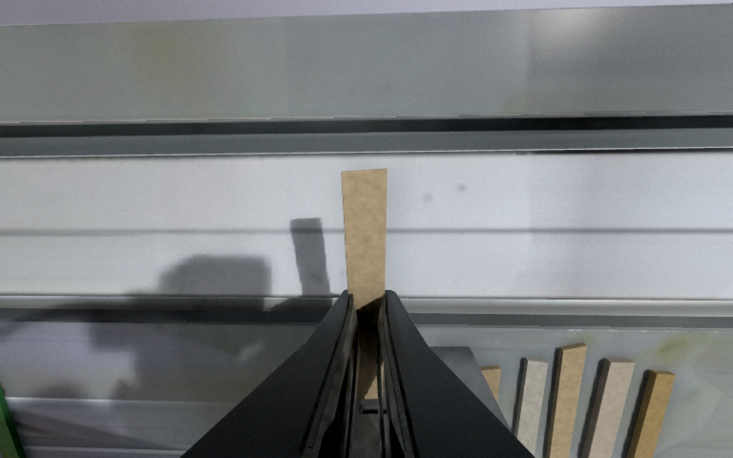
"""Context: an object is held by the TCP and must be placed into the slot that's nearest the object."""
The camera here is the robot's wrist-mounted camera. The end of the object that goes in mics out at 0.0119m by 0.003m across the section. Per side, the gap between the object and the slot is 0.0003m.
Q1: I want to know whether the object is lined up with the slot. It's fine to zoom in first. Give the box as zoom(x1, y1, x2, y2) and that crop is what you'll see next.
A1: zoom(300, 300, 440, 440)
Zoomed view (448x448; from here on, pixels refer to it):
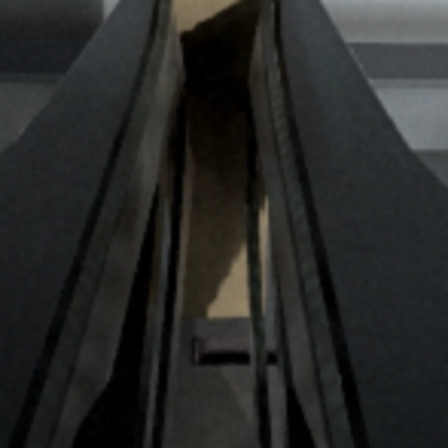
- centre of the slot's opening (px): [246, 351]
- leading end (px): [219, 309]
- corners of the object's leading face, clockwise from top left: [174, 298], [264, 299], [265, 321], [172, 320]
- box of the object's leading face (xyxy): [172, 298, 265, 321]
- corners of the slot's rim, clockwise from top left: [196, 338], [297, 338], [298, 365], [194, 364]
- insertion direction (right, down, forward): [0.02, 0.97, 0.24]
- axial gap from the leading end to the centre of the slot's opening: 2.6 mm
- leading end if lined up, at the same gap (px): [246, 334]
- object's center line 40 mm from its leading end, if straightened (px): [211, 23]
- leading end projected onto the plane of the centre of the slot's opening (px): [219, 326]

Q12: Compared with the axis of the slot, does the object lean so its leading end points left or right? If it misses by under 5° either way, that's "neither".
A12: neither

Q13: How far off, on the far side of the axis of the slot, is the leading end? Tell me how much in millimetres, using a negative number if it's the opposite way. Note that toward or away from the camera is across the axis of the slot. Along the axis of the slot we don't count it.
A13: 3.7

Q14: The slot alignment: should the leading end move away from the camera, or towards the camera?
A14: towards

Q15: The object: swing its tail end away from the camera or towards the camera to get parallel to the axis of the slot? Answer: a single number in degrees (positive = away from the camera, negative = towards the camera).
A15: 7

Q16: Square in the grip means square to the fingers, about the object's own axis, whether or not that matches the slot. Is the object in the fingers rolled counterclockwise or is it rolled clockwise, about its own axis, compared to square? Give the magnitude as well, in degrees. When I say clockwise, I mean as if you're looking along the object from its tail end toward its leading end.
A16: clockwise, 1°
